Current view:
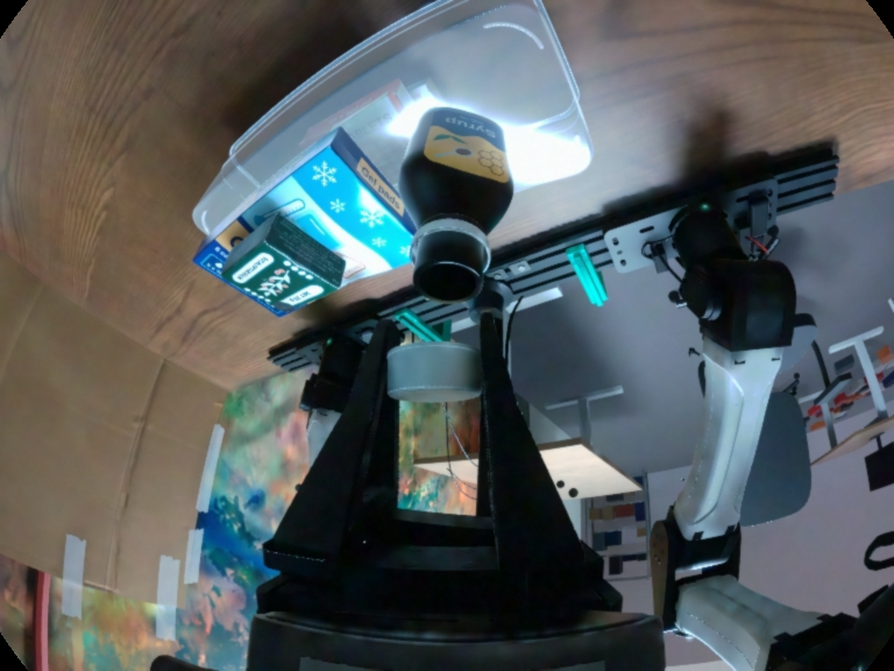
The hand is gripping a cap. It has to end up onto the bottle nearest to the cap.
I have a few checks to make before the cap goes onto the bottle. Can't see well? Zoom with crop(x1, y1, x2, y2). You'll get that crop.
crop(330, 230, 560, 460)
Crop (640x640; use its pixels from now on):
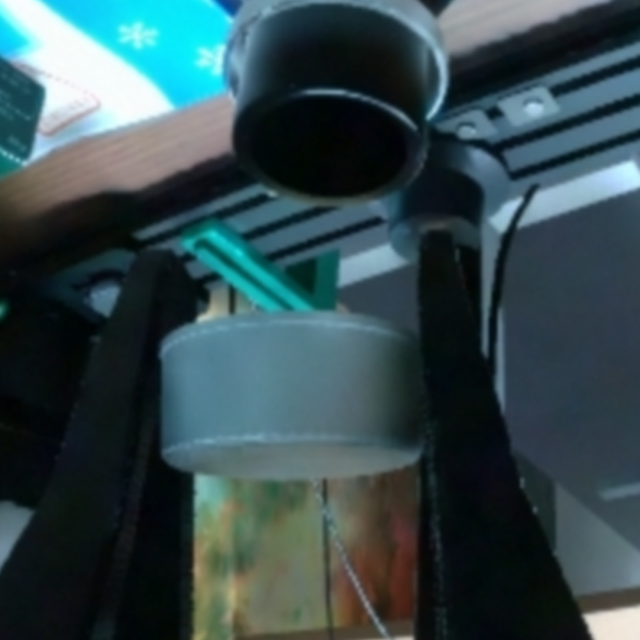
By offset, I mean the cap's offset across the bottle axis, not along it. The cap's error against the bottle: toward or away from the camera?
Away
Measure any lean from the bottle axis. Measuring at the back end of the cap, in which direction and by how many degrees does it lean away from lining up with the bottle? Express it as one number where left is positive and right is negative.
-5.8°
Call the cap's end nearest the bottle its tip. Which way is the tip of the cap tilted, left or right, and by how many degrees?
Left, 5.8 degrees
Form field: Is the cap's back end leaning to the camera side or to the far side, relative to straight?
The back end leans 13.4° to the far side.
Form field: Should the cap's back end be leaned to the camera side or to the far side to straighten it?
The back end should be leaned 13.4° to the camera side.
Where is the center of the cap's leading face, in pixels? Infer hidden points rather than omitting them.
[290, 347]
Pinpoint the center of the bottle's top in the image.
[328, 150]
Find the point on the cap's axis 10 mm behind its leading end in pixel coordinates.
[291, 431]
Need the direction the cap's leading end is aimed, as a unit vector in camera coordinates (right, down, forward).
[-0.02, -0.95, 0.31]
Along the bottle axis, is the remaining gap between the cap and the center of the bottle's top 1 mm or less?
No
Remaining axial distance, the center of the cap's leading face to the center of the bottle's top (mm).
25 mm
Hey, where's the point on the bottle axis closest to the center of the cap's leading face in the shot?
[314, 320]
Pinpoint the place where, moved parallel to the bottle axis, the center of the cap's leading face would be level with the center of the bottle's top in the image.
[306, 181]
